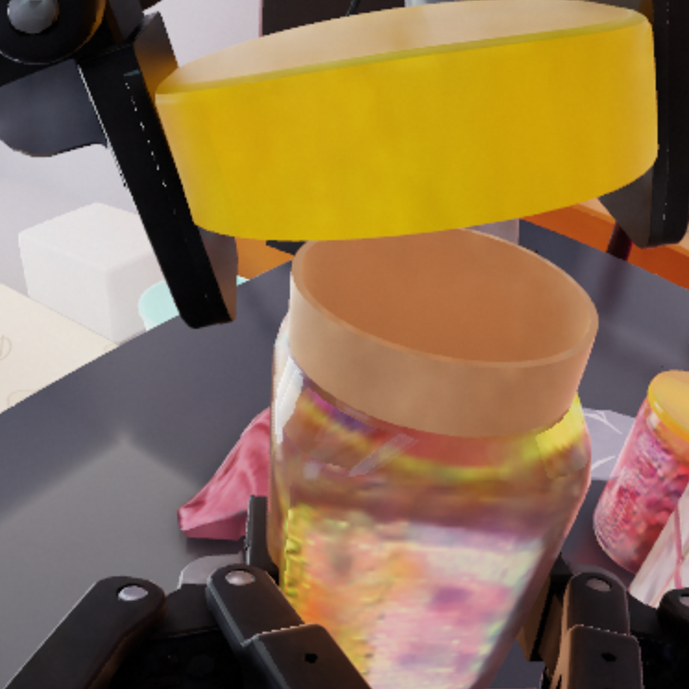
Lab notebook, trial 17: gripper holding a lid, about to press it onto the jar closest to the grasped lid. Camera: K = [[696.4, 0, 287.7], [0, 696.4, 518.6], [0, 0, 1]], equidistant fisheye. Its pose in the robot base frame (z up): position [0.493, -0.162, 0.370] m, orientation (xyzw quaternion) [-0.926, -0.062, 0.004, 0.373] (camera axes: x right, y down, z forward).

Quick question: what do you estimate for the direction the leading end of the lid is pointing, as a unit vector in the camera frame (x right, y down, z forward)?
[0.24, 0.70, 0.68]
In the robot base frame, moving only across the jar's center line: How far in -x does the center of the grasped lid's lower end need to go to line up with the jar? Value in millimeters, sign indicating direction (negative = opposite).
-10.3
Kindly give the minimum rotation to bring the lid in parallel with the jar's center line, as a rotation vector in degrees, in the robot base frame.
[0, 16, 0]
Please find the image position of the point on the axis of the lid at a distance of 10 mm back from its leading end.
(400, 70)
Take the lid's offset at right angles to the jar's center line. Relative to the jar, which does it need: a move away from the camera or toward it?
away
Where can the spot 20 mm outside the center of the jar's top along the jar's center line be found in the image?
(467, 170)
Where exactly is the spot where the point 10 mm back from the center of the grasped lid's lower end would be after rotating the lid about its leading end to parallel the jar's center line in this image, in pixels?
(424, 70)
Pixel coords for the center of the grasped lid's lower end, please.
(415, 146)
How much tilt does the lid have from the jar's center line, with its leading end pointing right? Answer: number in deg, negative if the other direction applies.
+15.9
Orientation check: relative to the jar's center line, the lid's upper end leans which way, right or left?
Left
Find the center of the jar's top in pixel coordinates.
(448, 278)
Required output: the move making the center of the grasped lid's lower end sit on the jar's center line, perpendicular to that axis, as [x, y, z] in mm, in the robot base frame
[10.3, 23.1, 0.0]
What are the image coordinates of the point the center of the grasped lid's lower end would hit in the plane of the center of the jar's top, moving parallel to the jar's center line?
(388, 339)
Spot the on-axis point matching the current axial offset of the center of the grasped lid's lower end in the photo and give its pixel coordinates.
(475, 118)
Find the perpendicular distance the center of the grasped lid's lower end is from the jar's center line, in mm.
25.3
